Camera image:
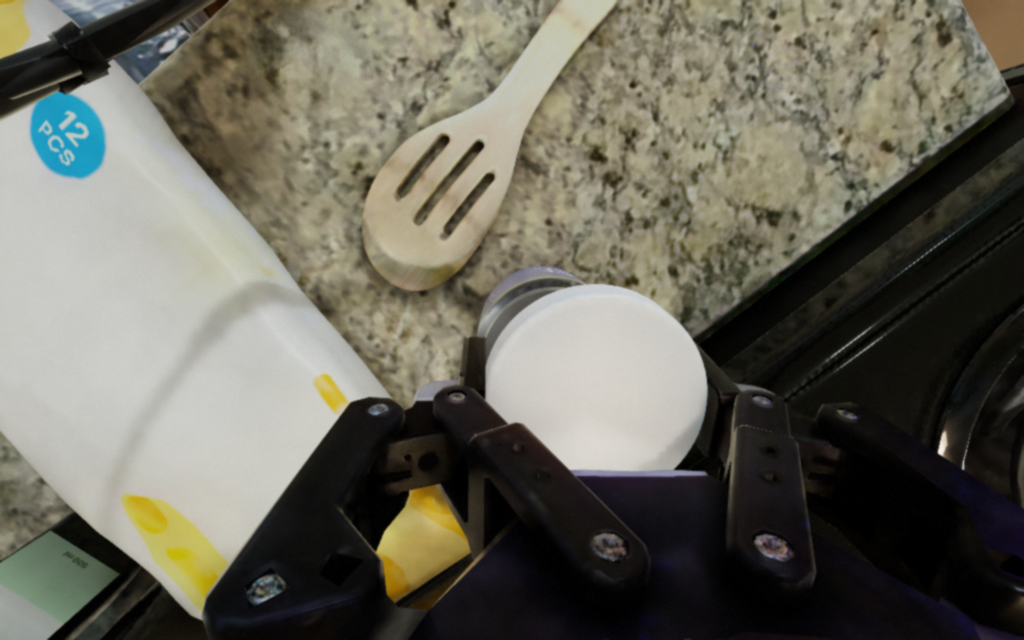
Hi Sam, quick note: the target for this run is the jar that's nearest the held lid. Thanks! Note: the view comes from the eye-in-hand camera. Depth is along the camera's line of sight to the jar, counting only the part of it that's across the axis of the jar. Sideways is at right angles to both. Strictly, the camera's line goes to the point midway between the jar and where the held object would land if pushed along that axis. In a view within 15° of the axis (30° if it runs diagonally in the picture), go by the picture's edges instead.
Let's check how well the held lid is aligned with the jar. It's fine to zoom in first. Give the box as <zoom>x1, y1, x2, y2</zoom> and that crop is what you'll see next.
<zoom>380, 210, 710, 540</zoom>
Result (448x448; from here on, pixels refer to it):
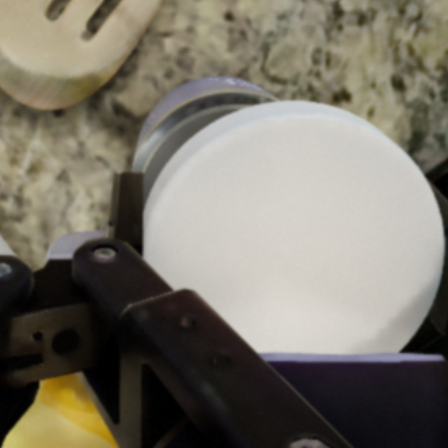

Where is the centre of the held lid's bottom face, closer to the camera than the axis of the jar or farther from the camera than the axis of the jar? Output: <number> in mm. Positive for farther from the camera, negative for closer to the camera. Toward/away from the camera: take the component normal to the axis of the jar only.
0.0

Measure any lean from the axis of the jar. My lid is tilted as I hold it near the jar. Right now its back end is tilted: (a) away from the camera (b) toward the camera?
a

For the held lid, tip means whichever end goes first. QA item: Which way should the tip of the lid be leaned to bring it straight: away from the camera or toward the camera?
The tip should be leaned 5° away from the camera.

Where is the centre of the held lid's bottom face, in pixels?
[284, 244]

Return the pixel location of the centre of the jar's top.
[239, 212]

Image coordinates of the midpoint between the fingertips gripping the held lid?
[264, 201]

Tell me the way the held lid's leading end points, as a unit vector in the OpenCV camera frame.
[-0.06, -0.26, 0.96]

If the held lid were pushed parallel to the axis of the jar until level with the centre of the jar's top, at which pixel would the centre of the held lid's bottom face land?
[258, 202]
